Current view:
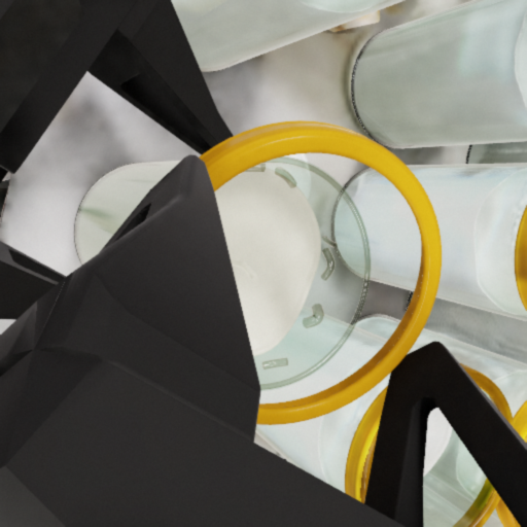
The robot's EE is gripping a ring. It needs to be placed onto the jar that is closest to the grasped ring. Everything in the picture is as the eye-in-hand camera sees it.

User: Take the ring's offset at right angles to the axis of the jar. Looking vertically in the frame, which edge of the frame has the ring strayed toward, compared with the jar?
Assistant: The top edge
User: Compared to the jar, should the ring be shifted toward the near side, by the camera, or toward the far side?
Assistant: Toward the far side, 10 mm.
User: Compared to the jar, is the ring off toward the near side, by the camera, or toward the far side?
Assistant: Toward the near side, 10 mm.
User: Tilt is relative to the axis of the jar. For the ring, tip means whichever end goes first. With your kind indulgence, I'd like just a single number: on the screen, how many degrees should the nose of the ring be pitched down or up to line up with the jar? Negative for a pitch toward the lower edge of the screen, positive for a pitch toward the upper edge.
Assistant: -15°
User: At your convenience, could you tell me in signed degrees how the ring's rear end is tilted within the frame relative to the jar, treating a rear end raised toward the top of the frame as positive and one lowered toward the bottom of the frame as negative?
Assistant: -15°
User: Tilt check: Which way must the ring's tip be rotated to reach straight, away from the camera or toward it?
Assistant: The tip must be rotated 4° toward the camera.
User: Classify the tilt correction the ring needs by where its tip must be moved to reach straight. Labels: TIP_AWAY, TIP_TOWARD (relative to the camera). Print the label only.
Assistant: TIP_TOWARD
